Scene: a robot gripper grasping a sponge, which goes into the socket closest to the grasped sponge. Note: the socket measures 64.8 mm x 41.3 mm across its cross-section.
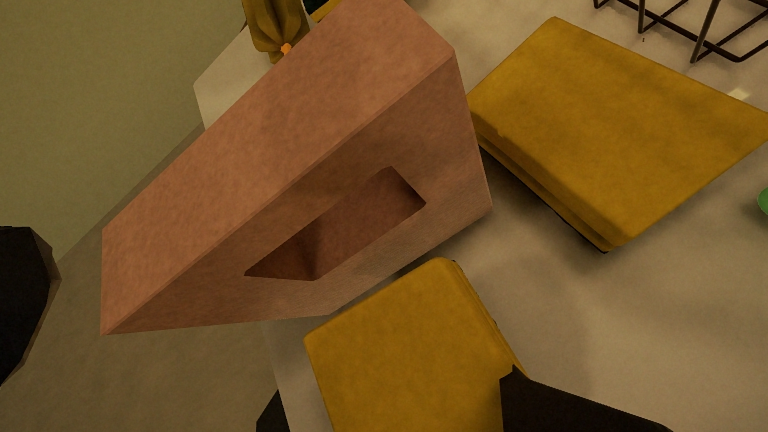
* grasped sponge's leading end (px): (384, 294)
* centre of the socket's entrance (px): (343, 236)
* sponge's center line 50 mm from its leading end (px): (446, 422)
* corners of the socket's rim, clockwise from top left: (239, 275), (389, 163), (428, 204), (315, 281)
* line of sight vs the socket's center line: 64 degrees
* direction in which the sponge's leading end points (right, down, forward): [-0.44, -0.81, 0.38]
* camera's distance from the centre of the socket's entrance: 10.8 cm
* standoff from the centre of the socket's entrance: 22 mm
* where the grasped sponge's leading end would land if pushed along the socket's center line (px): (364, 250)
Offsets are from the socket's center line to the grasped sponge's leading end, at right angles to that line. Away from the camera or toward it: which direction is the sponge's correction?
Toward the camera.
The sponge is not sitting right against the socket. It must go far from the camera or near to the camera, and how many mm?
Near to the camera, by 23 mm.
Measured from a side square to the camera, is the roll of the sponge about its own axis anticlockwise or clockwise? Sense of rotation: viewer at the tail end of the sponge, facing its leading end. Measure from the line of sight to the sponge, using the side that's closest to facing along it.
anticlockwise
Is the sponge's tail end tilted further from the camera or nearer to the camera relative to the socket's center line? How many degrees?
further, 4 degrees
